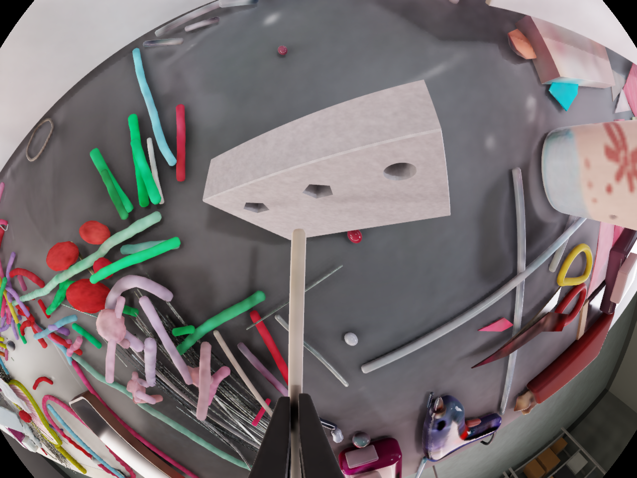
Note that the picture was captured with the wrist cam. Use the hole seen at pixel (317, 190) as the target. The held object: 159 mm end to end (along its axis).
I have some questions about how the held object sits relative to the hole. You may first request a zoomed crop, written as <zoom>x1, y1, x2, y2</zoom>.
<zoom>240, 140, 390, 290</zoom>
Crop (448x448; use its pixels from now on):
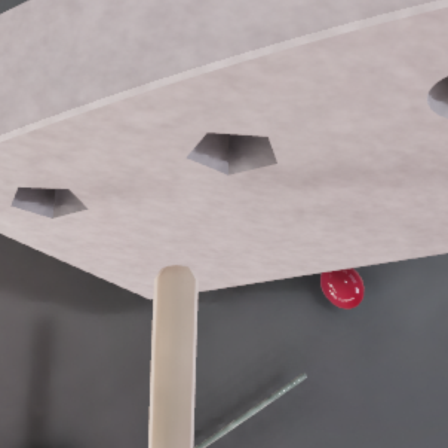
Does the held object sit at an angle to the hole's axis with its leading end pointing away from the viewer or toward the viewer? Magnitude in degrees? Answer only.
9° toward
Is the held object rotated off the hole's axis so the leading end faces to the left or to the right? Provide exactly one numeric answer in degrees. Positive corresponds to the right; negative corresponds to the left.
1
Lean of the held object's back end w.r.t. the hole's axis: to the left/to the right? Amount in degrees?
1° left
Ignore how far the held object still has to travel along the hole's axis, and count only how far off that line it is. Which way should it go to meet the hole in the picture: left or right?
Right
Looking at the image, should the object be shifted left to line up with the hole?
No
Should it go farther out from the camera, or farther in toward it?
Farther in toward the camera, 9.0 mm.
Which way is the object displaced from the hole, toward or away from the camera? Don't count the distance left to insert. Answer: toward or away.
away
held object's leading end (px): [175, 264]
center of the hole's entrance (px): [231, 151]
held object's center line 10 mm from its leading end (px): [172, 360]
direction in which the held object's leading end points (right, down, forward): [0.03, -0.99, 0.13]
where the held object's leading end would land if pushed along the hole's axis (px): [178, 188]
